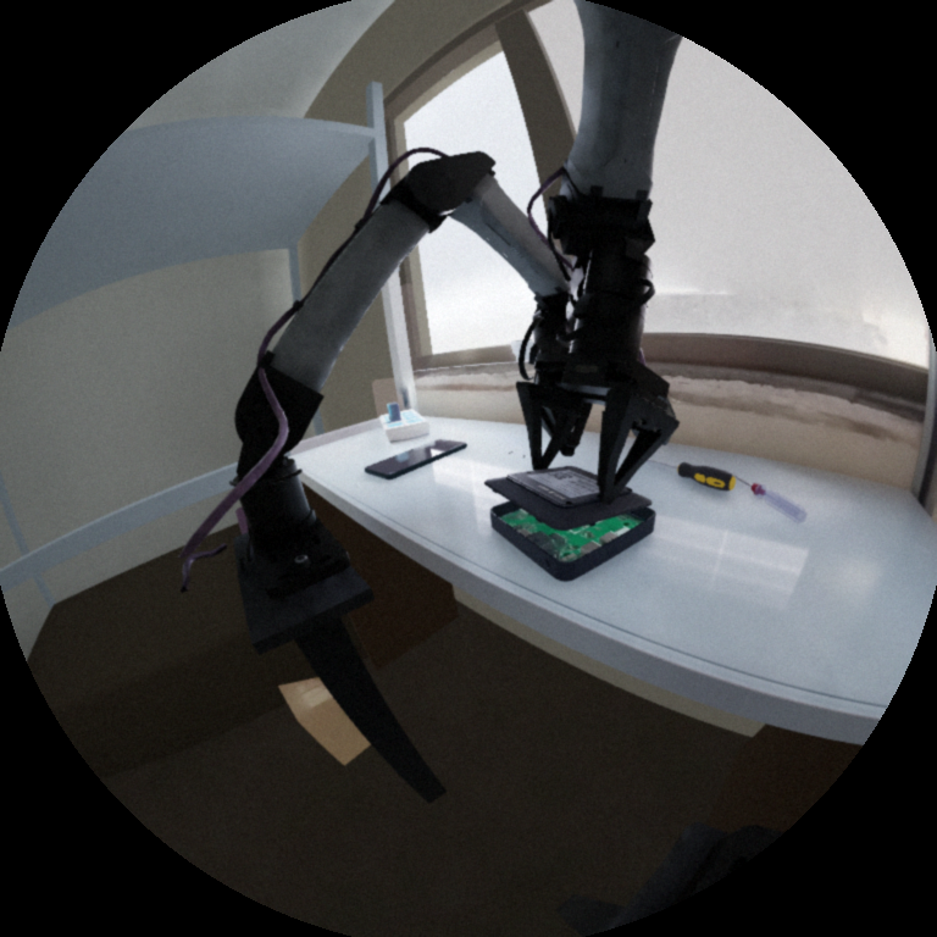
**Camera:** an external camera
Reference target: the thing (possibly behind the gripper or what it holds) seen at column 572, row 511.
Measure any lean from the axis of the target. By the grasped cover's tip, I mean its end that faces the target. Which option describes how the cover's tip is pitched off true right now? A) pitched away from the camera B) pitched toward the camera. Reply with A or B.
B
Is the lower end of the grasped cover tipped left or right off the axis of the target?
Left
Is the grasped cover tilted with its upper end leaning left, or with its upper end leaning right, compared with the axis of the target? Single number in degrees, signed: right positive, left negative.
7
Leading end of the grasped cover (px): (567, 496)
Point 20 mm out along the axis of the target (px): (572, 490)
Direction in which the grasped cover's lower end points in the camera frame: [-0.02, 0.96, 0.28]
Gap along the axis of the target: 16.3 mm
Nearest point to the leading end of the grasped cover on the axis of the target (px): (572, 494)
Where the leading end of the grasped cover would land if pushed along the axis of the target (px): (567, 513)
